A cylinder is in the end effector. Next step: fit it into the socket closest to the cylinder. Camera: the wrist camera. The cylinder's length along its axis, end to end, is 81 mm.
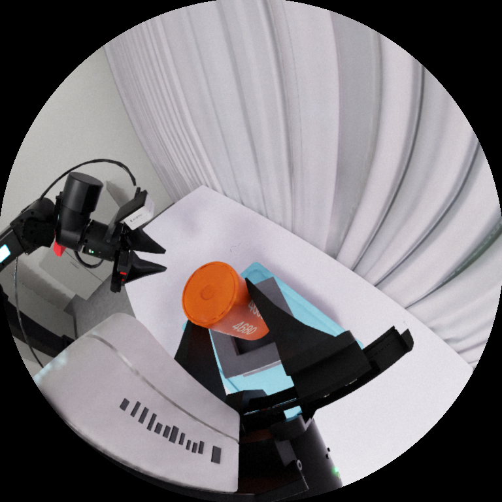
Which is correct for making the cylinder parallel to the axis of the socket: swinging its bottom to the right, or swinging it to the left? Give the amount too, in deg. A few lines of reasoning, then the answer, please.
Bottom at [252, 318]
50 mm back along its center line: [229, 305]
If it were straight, that would be at [241, 302]
The difference has a component of 12.6 px to the left
At about 1.23 px/mm, that's 12.6 / 1.23 = 10.2 mm
Its tail end leans asin(10.2 / 50) = 12° that way, so its bottom points to the right
=> left, 12°
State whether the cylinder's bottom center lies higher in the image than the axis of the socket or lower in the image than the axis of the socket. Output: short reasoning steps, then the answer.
Bottom at [252, 318], socket at [251, 326]
Gap along the axis ≈ 4.7 mm
Pushed straight in, it lands at [253, 319]
Its miss has a component of 6.6 px toward the top of the picture
Scale that way ≈ 0.9 px/mm
Offset = 6.6 / 0.9 = 7.3 mm
=> higher
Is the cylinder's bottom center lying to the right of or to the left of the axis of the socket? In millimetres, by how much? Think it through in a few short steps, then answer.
Bottom at [252, 318], socket at [251, 326]
Gap along the axis ≈ 4.7 mm
Pushed straight in, it lands at [253, 319]
Its miss has a component of 2.2 px to the right
Scale that way ≈ 0.94 px/mm
Offset = 2.2 / 0.94 = 2.3 mm
=> right, 2.3 mm
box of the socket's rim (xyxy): [222, 297, 282, 356]
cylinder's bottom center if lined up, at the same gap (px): [250, 325]
